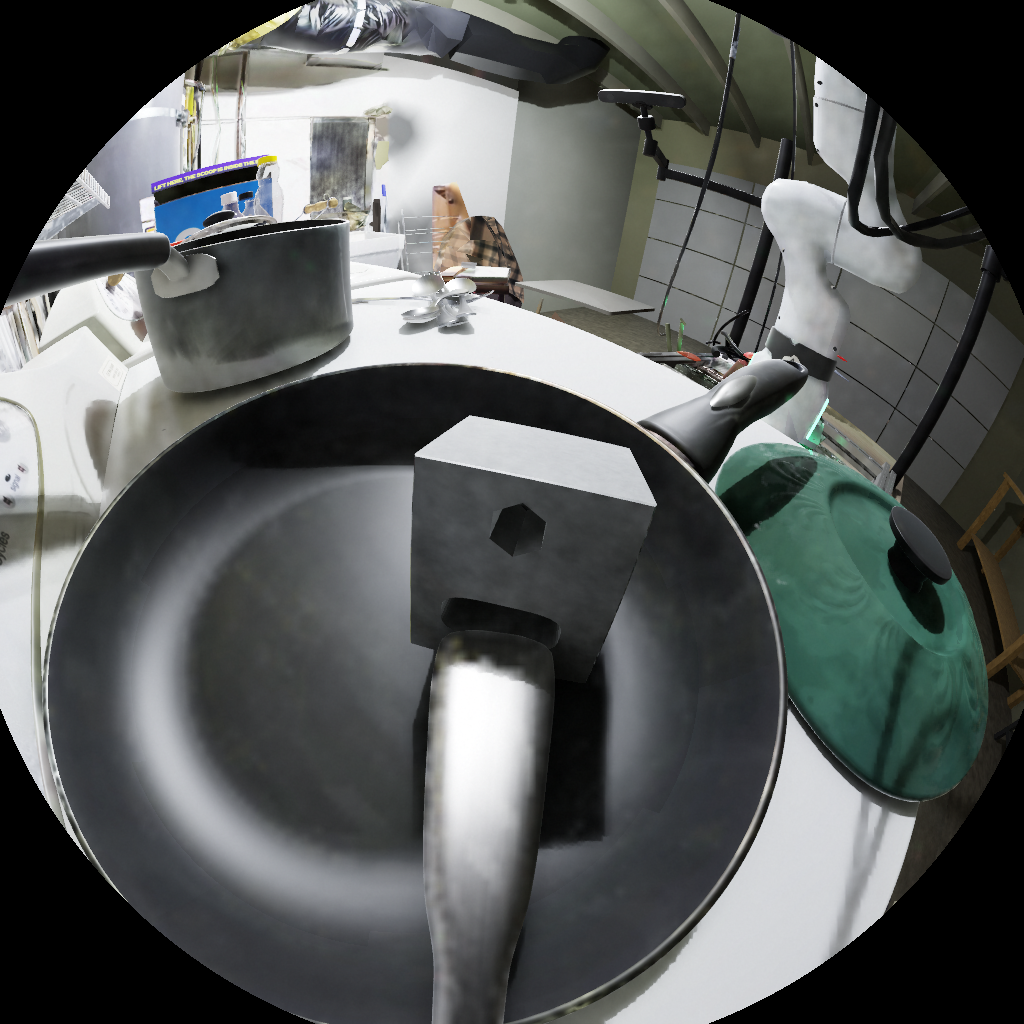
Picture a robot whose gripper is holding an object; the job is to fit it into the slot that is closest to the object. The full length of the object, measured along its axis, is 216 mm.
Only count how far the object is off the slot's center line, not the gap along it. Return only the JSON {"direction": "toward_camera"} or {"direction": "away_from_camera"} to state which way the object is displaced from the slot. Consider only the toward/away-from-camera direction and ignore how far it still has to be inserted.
{"direction": "away_from_camera"}

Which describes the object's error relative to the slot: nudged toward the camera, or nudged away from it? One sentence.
It's nudged away from the camera.

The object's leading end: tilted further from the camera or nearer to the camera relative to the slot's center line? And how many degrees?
3 degrees nearer

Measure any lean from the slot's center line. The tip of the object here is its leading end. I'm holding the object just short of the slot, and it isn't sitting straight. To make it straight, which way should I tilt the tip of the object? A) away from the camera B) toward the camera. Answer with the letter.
A

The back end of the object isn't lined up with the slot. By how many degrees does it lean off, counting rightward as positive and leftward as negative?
+8°

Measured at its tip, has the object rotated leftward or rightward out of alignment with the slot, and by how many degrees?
Leftward, 8°

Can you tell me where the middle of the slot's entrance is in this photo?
(499, 625)

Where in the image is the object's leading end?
(497, 635)

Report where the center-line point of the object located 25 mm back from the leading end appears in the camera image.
(488, 745)

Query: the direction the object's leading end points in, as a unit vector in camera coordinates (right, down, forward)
[0.03, -0.50, 0.87]

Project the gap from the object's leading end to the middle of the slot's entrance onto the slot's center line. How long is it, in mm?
1 mm

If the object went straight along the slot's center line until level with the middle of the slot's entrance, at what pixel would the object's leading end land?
(498, 633)

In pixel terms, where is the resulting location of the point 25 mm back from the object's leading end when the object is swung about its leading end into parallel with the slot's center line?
(468, 737)
